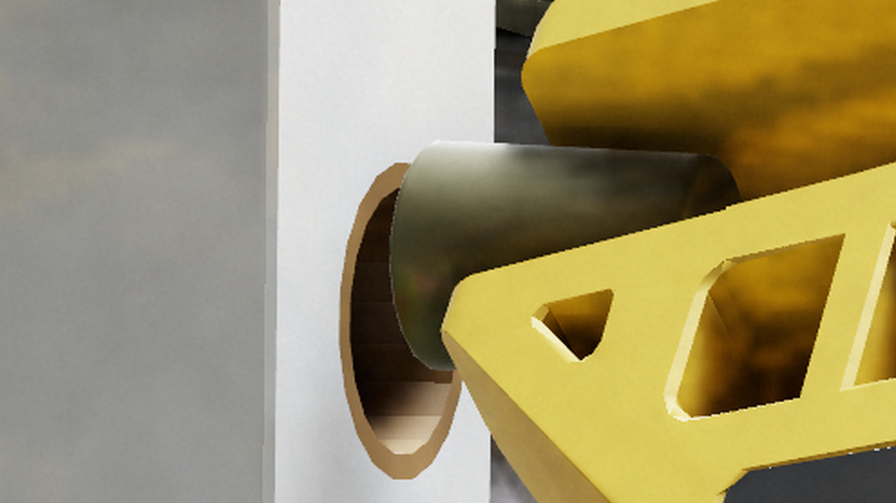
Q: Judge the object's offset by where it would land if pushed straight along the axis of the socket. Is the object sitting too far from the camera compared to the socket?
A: No
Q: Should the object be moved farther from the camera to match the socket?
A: Yes
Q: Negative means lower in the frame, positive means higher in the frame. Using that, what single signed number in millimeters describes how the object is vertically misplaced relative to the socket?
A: +4.0 mm
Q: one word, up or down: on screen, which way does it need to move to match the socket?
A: down
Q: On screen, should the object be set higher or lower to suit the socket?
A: lower
